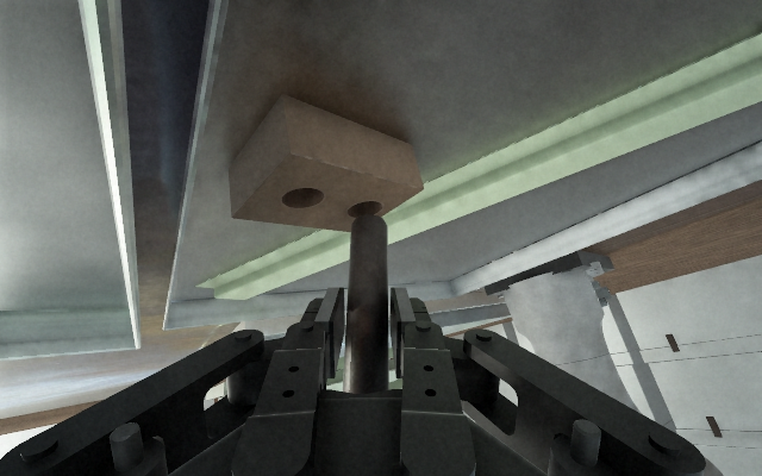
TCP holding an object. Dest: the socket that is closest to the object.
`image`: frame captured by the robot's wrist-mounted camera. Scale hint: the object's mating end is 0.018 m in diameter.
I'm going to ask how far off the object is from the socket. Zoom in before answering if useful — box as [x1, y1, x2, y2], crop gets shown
[270, 160, 470, 360]
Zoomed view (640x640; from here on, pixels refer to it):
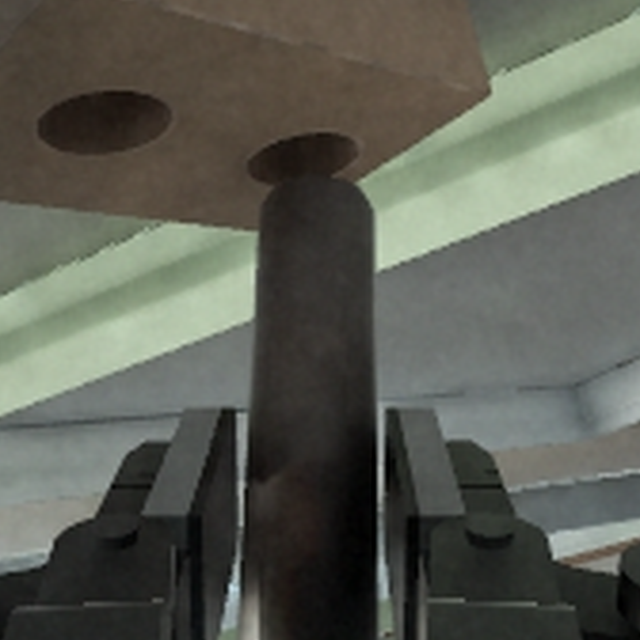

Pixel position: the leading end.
x=317, y=197

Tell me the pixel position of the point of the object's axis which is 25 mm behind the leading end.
x=314, y=351

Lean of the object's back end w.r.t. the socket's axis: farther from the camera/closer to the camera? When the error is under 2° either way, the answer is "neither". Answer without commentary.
Closer

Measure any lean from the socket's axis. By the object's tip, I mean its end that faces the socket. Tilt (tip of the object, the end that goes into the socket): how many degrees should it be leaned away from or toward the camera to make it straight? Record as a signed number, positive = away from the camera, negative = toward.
-4.2°

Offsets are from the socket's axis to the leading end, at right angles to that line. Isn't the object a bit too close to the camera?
Yes

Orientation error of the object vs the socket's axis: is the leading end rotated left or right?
Right

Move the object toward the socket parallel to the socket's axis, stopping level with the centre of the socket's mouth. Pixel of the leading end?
x=304, y=135

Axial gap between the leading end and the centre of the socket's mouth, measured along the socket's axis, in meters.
0.0107 m

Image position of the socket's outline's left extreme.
x=246, y=171

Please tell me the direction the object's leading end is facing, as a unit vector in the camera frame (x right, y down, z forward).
[0.01, -0.92, 0.40]

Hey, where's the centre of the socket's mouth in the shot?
x=303, y=160
